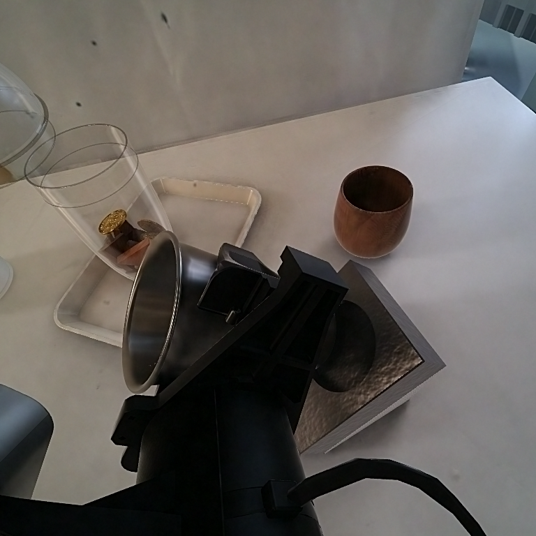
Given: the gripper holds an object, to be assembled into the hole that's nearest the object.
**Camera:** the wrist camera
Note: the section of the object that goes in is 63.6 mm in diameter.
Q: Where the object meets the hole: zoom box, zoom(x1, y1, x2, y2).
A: zoom(100, 206, 430, 536)
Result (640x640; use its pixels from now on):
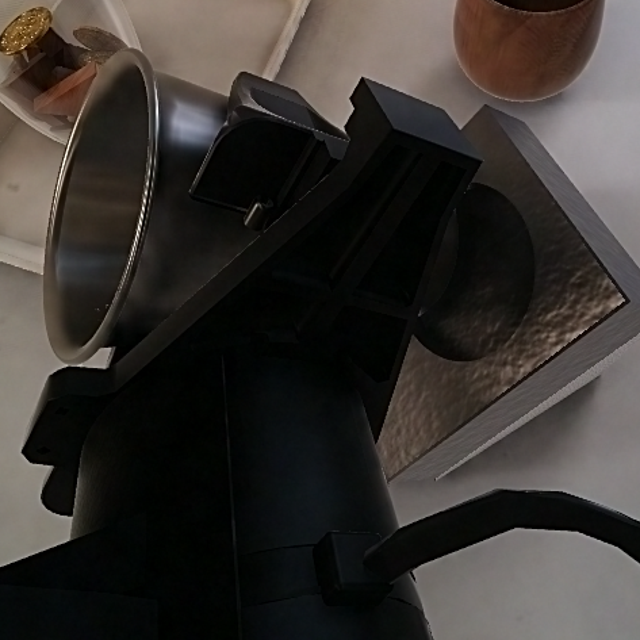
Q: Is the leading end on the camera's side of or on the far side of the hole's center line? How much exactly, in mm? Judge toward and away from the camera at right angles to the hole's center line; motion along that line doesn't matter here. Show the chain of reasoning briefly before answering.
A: Leading end at [402, 240], hole at [457, 267]
Gap along the axis ≈ 3.1 mm
Pushed straight in, it lands at [407, 241]
Its miss has a component of 53.9 px away from the camera
Scale that way ≈ 1.94 px/mm
Offset = 53.9 / 1.94 = 27.8 mm
Final answer: 27.8 mm to the far side
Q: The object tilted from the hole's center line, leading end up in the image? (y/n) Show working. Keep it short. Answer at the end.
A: Leading end at [402, 240]
50 mm back along its center line: [300, 226]
If it were straight, that would be at [303, 218]
The difference has a component of 8.6 px down in the image
At about 2.84 px/mm, that's 8.6 / 2.84 = 3.0 mm
Its back end leans asin(3.0 / 50) = 3° that way, so its leading end points up in the image
Final answer: Yes
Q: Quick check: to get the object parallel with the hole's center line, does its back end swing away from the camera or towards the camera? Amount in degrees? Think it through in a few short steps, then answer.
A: If it were straight, the object would be seen about 45° from end-on
It's seen about 46° from end-on
Its back end leans 46 - 45 = 1° away from the camera, so its leading end points towards the camera
Final answer: 1° towards
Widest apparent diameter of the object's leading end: 156 px
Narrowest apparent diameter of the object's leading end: 107 px
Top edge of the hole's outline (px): [471, 182]
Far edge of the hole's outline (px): [397, 254]
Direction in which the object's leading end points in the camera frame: [0.80, 0.21, 0.57]
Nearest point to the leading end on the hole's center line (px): [452, 266]
